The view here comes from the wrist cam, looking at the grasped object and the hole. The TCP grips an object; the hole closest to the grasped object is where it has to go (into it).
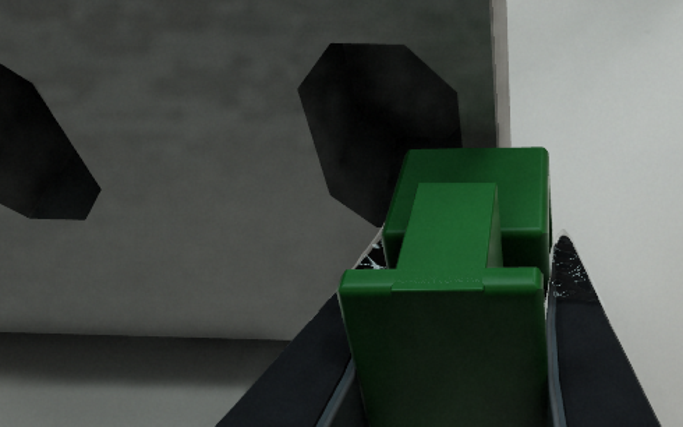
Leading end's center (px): [483, 212]
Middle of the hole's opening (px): [388, 147]
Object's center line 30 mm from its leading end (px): [460, 391]
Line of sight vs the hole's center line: 53 deg
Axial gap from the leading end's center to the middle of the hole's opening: 5.3 mm
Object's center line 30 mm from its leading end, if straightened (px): [464, 420]

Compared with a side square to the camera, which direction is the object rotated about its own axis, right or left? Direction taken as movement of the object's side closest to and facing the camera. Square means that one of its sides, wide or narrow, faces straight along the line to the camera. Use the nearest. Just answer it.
Left

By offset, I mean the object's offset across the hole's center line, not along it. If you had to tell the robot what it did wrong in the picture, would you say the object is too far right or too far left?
I'd say it's too far right.

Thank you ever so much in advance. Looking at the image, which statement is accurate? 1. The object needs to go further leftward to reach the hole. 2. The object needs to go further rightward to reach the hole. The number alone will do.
1

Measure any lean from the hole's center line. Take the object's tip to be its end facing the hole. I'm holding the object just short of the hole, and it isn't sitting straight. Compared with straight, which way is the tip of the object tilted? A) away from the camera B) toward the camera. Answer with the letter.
A

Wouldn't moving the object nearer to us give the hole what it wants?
Yes

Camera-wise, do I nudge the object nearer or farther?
nearer

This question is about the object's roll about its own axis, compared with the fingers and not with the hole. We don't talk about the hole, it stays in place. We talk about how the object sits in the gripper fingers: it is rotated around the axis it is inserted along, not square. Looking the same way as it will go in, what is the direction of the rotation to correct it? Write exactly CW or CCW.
CW

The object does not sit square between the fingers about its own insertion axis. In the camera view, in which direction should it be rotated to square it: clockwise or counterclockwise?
Clockwise

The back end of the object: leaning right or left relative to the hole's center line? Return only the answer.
Left

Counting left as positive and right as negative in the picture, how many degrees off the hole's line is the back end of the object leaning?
3°
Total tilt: 13 deg
